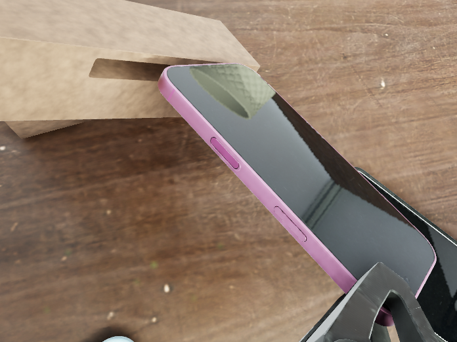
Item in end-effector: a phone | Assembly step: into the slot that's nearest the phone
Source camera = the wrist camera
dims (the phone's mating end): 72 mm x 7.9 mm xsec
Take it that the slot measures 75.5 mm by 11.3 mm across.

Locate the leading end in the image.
(202, 68)
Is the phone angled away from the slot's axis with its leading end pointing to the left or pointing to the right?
left
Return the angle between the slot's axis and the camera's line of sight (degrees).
51 degrees
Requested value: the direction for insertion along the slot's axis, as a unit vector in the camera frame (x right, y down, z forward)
[-0.59, -0.71, 0.38]
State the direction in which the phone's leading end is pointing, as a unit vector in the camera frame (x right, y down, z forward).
[-0.68, -0.69, 0.25]
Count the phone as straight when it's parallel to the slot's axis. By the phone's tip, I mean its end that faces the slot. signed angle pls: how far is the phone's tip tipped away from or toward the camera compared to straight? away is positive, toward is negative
-7°
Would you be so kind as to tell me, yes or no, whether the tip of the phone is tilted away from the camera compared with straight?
No
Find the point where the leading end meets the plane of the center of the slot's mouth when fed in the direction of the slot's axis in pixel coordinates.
(189, 52)
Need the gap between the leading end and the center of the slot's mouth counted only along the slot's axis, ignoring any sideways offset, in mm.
13 mm
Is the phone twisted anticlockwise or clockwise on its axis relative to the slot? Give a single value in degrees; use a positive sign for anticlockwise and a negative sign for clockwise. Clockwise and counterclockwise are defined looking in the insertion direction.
0
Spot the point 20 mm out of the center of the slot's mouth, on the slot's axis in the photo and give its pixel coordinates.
(179, 98)
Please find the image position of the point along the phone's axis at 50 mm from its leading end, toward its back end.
(267, 135)
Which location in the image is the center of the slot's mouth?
(160, 72)
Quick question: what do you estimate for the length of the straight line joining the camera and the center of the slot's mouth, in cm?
24.4 cm
